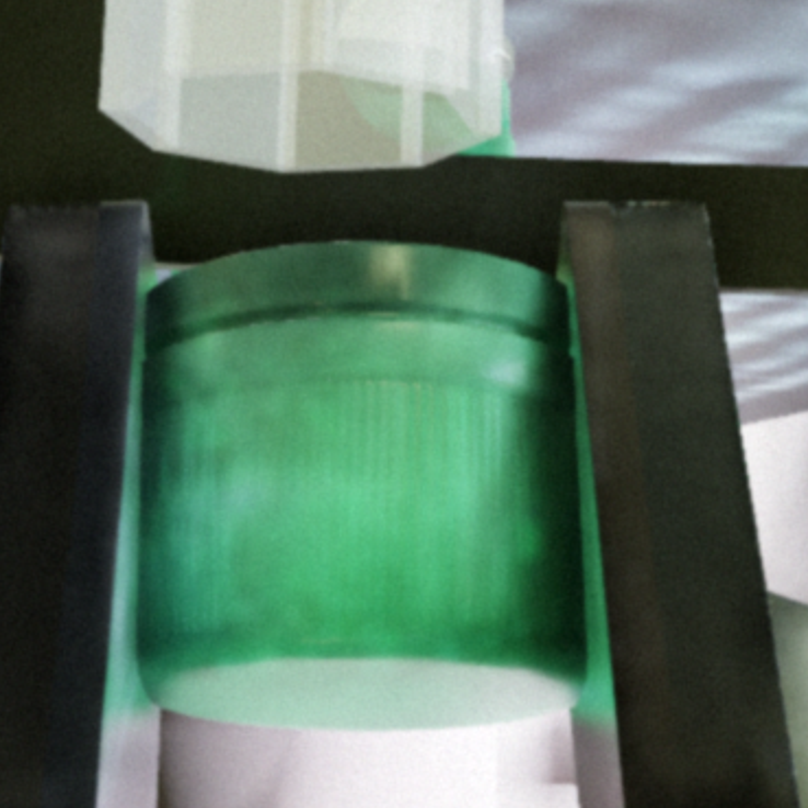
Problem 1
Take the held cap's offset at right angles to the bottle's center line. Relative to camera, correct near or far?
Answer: Near
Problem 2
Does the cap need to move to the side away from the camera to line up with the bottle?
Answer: No
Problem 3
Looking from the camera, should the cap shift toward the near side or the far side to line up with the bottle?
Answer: Near side
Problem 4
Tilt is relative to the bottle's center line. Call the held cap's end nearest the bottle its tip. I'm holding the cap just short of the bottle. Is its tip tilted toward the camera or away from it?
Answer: Away from the camera.
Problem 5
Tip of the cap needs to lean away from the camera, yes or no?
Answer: No
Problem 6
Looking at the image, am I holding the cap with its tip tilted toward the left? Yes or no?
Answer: Yes
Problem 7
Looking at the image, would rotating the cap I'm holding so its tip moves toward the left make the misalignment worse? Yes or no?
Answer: Yes
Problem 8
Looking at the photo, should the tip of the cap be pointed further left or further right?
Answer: It should be pointed further right.
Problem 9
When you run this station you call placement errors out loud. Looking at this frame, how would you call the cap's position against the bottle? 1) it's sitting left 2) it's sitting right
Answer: 2
